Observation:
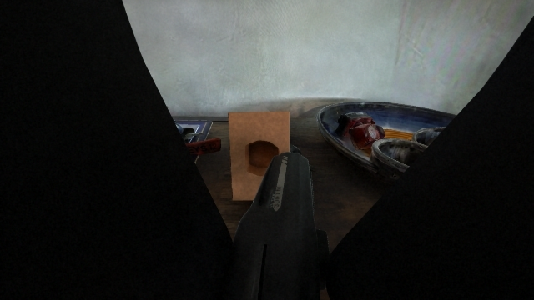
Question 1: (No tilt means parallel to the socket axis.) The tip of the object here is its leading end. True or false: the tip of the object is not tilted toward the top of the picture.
False

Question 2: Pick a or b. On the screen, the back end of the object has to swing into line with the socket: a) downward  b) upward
b

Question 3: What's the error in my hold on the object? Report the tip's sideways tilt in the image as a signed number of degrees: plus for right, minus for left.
8.6°

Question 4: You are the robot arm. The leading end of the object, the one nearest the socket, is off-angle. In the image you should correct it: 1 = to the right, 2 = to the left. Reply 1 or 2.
2

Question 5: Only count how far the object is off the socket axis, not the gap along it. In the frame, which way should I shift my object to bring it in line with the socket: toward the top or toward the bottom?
top

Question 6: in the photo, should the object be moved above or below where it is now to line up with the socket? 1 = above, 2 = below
1

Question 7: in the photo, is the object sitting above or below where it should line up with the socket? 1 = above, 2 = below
2

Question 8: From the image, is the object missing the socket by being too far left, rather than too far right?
No

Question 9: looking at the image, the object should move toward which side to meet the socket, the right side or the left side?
the left side

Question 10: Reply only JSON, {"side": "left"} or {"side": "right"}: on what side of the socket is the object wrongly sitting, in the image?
{"side": "right"}
